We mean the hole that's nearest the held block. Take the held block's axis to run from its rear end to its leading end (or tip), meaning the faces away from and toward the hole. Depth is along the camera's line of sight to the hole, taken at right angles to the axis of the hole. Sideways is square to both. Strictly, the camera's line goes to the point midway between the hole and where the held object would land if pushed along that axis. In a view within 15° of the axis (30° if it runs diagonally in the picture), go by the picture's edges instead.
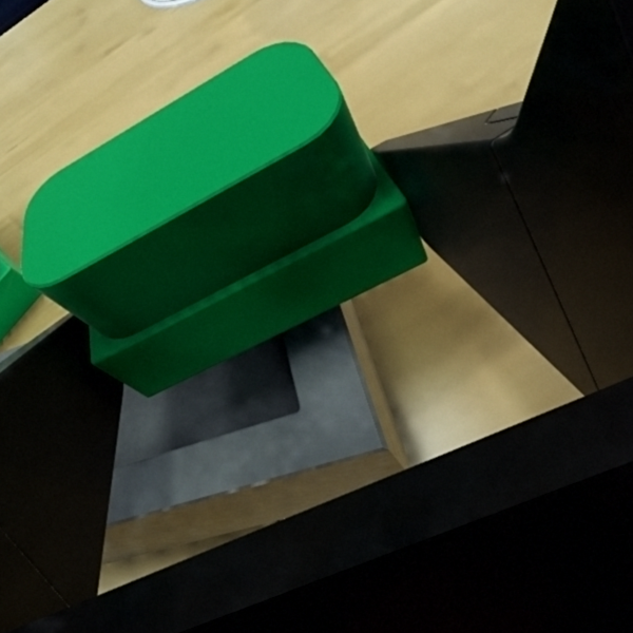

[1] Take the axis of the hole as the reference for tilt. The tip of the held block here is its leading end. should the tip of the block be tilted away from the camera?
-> yes

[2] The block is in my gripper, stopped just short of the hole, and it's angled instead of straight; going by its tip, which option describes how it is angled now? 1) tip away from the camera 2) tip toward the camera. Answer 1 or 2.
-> 2
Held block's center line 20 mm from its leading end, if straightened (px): (219, 224)
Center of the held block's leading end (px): (258, 273)
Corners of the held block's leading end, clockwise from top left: (130, 283), (360, 159), (430, 260), (146, 399)

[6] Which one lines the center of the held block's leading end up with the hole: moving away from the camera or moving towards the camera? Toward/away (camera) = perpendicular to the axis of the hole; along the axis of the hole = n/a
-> Away

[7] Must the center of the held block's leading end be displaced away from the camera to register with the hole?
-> Yes

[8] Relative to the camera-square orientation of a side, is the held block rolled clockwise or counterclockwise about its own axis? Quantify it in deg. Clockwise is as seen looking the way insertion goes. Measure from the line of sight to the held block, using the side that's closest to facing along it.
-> 16 degrees clockwise

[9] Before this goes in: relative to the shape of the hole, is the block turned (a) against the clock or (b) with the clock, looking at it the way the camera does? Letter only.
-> a
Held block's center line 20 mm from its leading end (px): (216, 222)
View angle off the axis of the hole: 37 degrees
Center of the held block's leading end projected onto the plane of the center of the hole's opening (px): (272, 291)
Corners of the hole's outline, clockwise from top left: (46, 360), (268, 276), (301, 411), (35, 492)
